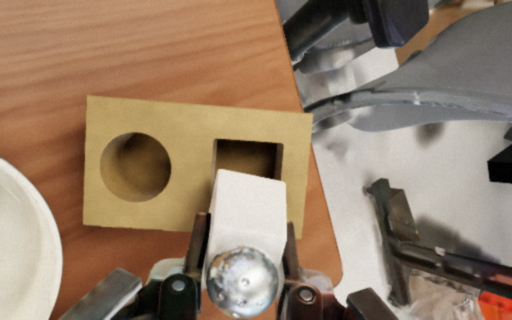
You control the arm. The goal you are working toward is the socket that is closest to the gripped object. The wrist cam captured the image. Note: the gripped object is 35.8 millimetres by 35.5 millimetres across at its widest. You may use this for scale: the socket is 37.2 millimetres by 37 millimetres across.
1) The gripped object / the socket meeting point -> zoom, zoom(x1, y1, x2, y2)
zoom(100, 20, 400, 320)
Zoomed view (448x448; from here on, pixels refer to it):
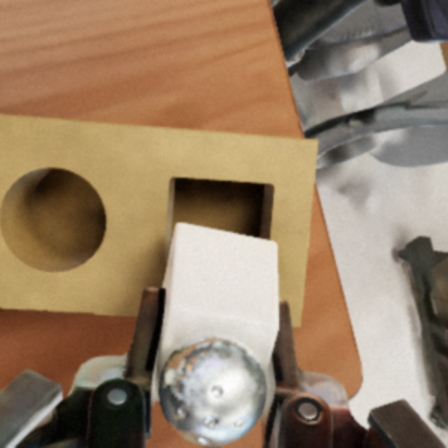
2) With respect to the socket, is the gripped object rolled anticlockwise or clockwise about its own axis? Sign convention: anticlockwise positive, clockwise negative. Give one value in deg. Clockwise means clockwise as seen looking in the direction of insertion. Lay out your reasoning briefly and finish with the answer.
Across its leading end, its midline runs from [166, 267] to [265, 287]
Matched to the socket, that would run from [165, 274] to [266, 281]
So it's rolled about 8° clockwise
Answer: -8
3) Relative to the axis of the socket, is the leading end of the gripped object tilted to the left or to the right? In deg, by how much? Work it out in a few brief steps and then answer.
Leading end at [216, 277]
50 mm back along its center line: [214, 351]
If it were straight, that would be at [218, 321]
The difference has a component of 4.1 px to the left
At about 3.75 px/mm, that's 4.1 / 3.75 = 1.1 mm
Its back end leans asin(1.1 / 50) = 1° that way, so its leading end points to the right
Answer: 1° right
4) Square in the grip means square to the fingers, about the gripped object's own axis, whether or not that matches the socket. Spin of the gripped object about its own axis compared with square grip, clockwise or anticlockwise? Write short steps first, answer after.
Across its leading end, its midline runs from [166, 267] to [265, 287]
Square in the fingers, that would run from [165, 273] to [266, 282]
So it's rolled about 7° clockwise
Answer: clockwise
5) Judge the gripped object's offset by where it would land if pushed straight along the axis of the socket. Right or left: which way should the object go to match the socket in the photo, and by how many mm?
Right, 0.8 mm
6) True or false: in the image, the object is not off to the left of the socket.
False
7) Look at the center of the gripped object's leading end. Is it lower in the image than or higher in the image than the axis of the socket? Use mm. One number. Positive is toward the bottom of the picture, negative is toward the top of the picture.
15.5
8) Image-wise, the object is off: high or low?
Low
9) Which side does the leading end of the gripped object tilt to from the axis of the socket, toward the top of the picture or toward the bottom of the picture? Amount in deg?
10° up
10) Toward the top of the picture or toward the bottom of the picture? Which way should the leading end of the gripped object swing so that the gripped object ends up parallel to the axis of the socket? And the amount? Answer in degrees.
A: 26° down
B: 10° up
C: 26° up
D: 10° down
D
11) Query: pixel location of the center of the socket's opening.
[218, 232]
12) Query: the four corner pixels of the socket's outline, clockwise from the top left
[169, 176], [274, 184], [265, 287], [162, 280]
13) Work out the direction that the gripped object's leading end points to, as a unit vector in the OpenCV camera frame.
[-0.02, -0.28, 0.96]
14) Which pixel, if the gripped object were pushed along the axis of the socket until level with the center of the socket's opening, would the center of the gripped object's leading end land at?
[216, 275]
